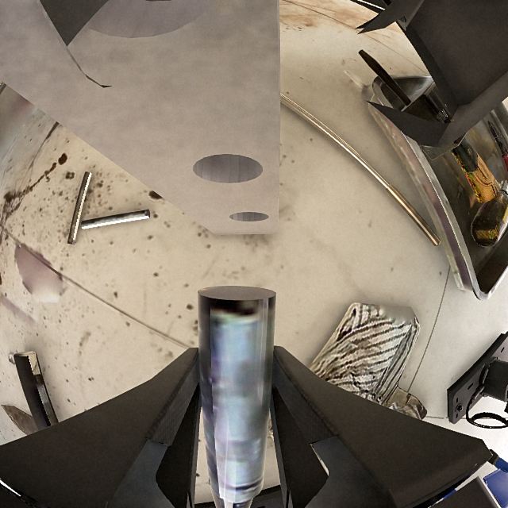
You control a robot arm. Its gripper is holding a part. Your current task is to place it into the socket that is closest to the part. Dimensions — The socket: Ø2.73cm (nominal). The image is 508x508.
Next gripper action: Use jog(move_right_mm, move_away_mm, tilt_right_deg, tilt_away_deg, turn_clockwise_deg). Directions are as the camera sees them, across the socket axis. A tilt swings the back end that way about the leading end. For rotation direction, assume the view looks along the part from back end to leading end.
jog(-3.9, 6.0, 1, -7, 0)
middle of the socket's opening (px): (227, 170)
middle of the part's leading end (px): (236, 291)
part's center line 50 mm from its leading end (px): (235, 412)
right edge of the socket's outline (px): (262, 171)
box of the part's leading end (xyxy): [197, 285, 276, 300]
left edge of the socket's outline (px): (192, 170)
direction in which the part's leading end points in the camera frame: [0.03, -1.00, -0.03]
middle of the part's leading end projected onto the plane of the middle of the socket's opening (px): (238, 164)
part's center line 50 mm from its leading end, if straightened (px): (238, 420)
